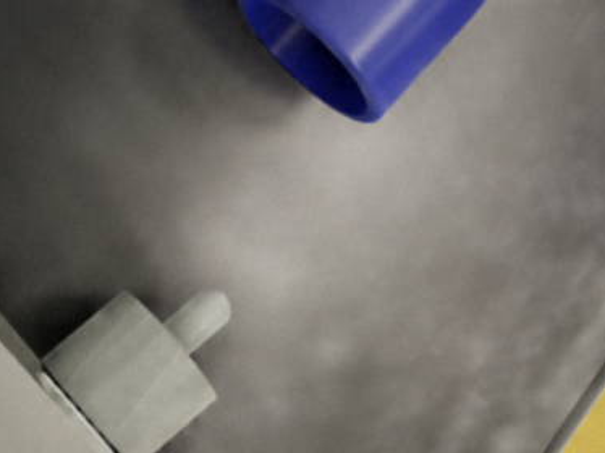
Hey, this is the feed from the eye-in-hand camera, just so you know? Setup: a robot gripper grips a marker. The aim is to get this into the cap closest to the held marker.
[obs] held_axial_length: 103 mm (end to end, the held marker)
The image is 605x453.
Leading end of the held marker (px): (225, 296)
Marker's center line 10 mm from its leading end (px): (148, 362)
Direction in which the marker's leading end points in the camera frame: [0.75, -0.64, 0.15]
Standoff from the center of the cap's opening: 21.5 mm
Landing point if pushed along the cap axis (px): (371, 135)
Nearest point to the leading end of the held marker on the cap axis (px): (152, 229)
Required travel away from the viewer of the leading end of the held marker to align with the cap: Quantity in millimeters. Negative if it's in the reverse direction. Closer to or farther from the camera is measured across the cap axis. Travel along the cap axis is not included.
-4.0
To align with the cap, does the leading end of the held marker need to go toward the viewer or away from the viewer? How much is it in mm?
4.0 mm toward
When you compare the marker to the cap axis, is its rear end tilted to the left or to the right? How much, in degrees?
8 degrees left
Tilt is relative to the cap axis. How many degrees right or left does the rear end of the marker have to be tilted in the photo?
8° right.
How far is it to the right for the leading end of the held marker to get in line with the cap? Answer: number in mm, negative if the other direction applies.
-9.6
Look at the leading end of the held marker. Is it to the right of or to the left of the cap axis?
Right
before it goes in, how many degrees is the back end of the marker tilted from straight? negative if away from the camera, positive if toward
+9°
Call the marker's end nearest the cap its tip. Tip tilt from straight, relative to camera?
9° away from the camera.
